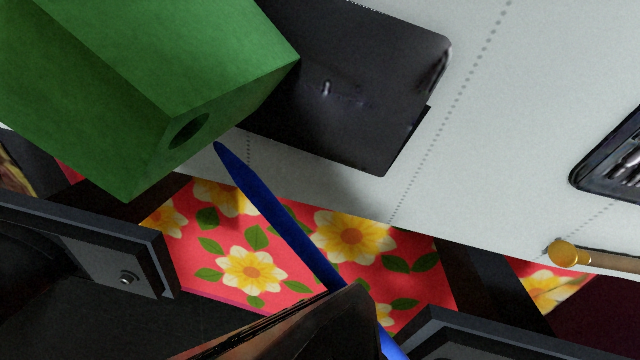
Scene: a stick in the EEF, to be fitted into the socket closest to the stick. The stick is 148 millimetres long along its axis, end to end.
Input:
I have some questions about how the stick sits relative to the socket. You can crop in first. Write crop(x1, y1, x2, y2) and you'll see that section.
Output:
crop(70, 60, 300, 290)
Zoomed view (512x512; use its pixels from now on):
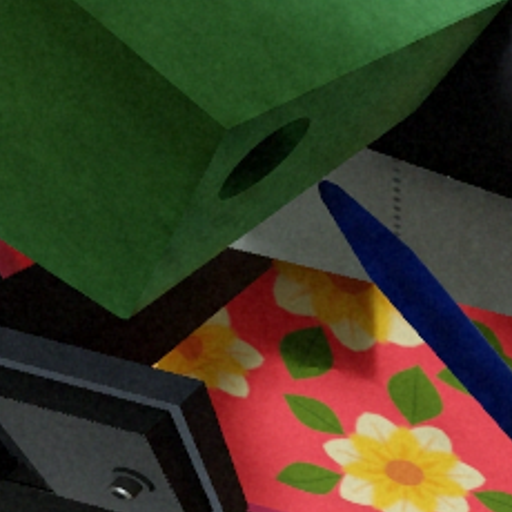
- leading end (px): (321, 181)
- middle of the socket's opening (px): (266, 158)
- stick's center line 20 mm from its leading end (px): (428, 308)
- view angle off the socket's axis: 77.5 degrees
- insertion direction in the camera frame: [-0.68, -0.67, -0.31]
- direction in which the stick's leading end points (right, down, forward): [-0.56, -0.78, -0.28]
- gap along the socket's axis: 4.0 mm
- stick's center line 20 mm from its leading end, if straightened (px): (447, 291)
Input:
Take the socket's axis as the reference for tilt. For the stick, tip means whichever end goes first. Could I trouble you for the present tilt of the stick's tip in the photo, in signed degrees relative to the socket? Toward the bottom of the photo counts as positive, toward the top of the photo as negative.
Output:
-9.3°
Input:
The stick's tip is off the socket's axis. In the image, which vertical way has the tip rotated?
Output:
Up
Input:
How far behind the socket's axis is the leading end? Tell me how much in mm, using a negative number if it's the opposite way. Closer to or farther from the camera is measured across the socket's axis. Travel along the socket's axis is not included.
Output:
7.8
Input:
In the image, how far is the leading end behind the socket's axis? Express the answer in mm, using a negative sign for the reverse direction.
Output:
7.8
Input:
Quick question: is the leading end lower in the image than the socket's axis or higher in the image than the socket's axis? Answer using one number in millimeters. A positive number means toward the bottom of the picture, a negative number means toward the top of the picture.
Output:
-1.9
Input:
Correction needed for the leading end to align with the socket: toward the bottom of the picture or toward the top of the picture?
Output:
down
